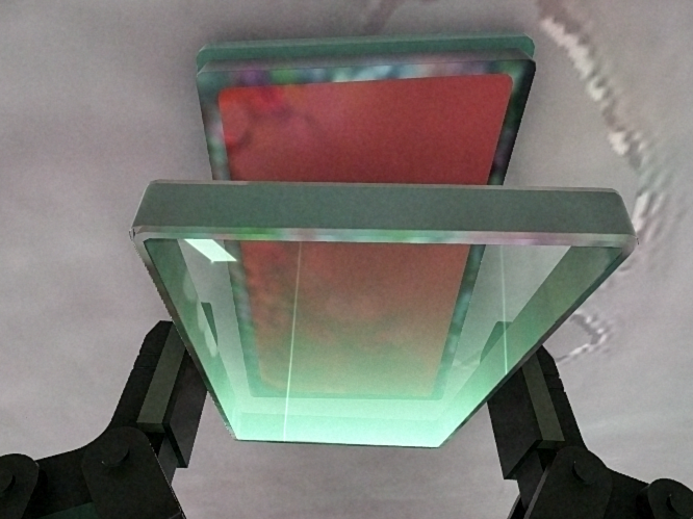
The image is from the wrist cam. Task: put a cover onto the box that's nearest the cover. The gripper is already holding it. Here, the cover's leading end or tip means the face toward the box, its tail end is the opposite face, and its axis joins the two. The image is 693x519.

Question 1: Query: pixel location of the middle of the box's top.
[352, 279]
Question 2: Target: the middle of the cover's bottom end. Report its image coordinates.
[352, 347]
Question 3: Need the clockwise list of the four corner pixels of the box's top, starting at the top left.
[180, 45], [541, 62], [443, 401], [249, 399]
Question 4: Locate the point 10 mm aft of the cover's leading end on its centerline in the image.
[351, 382]
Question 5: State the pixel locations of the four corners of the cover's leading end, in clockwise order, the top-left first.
[119, 149], [628, 190], [439, 422], [237, 414]
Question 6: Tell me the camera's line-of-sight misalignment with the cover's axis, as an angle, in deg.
64
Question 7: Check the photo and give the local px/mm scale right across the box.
3.3
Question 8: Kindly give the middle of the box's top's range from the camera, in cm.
13.7 cm
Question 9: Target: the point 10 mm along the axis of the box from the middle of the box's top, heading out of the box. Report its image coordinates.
[353, 302]
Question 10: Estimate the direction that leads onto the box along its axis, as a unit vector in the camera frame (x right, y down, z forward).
[-0.02, -0.67, 0.74]
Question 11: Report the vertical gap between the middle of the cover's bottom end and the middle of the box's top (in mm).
22
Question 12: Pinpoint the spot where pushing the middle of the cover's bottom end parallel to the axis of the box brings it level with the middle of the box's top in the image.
[352, 295]
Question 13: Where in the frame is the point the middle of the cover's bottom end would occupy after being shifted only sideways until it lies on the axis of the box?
[353, 331]
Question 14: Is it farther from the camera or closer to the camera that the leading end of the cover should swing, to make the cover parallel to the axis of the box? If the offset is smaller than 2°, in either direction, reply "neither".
Farther
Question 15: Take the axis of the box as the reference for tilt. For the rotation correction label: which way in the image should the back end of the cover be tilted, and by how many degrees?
Right, 2°
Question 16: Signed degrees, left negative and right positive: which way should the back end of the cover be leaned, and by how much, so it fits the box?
+2°
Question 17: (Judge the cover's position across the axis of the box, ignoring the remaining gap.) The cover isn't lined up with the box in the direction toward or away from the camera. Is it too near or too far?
Too far
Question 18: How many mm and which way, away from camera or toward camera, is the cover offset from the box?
6 mm away from the camera.
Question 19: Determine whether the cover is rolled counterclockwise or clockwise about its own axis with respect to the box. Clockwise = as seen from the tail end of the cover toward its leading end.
Clockwise
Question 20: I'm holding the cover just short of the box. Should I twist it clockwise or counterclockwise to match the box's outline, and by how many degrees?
Counterclockwise, 3 degrees.
